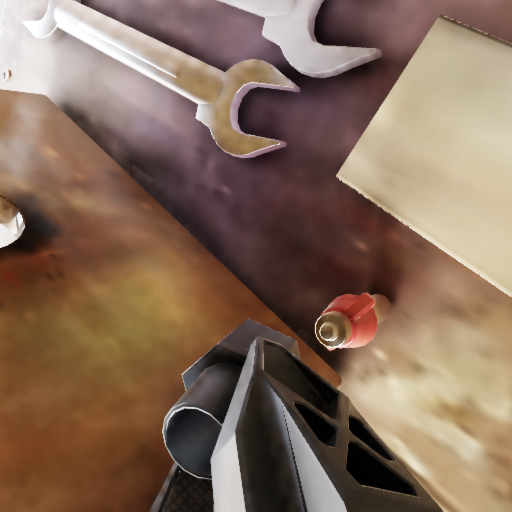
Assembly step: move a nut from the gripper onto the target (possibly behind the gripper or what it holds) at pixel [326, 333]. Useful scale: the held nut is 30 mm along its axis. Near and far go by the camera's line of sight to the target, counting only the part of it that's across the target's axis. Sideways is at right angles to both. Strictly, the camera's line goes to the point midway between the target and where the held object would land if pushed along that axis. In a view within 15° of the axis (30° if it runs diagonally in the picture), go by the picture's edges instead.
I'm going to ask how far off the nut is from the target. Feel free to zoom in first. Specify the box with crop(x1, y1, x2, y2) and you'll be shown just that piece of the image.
crop(140, 230, 390, 480)
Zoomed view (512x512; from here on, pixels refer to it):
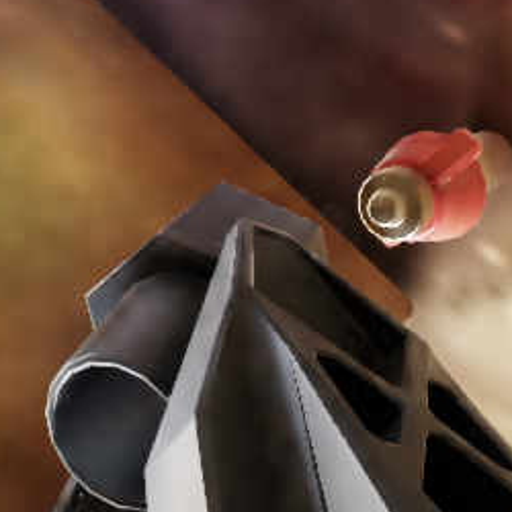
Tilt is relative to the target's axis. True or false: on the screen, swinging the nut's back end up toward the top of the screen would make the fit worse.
False
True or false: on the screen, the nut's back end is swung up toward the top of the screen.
False
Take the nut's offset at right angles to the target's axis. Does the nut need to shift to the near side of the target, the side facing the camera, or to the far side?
near
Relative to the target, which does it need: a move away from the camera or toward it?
toward
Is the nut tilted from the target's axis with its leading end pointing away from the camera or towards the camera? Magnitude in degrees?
5° away
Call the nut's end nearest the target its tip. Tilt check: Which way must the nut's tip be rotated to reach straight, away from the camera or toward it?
The tip must be rotated 5° toward the camera.
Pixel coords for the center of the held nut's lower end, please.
(245, 280)
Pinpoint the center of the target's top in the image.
(380, 210)
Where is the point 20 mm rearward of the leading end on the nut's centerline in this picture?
(169, 372)
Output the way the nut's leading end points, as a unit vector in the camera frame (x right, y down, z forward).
[0.37, -0.19, 0.91]
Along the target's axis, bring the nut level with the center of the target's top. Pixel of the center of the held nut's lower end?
(360, 223)
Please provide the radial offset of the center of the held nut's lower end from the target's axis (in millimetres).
4.0
